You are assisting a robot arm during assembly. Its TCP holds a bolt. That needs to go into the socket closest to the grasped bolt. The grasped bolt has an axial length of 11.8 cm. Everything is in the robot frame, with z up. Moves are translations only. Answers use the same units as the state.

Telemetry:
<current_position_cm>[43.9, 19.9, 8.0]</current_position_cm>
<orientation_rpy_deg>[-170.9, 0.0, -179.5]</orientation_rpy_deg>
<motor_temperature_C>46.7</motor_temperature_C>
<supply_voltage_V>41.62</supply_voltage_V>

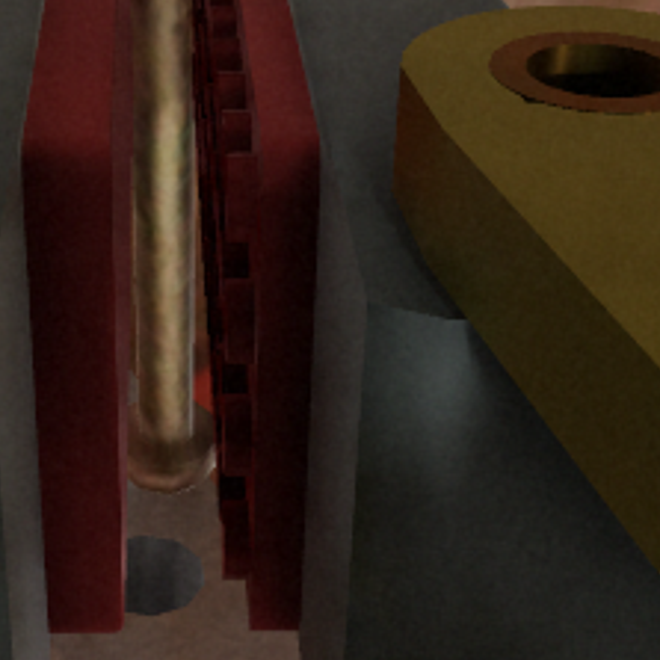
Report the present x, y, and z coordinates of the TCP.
[43.9, 19.9, 8.0]
